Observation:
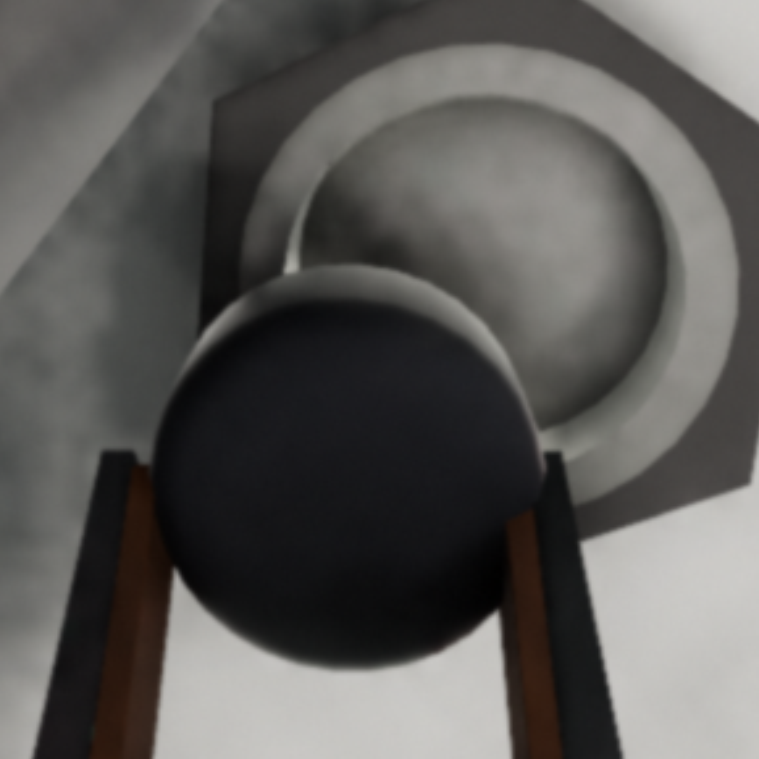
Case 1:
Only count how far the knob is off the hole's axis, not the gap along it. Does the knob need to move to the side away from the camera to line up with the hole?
No
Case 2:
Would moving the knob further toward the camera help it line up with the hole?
Yes
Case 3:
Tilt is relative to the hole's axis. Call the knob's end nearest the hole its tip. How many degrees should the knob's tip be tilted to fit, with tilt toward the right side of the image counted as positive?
5°
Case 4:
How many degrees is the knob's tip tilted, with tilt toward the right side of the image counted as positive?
-5°
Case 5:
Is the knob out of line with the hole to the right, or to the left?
left
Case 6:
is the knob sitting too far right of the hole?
no
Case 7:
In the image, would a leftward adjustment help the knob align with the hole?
No
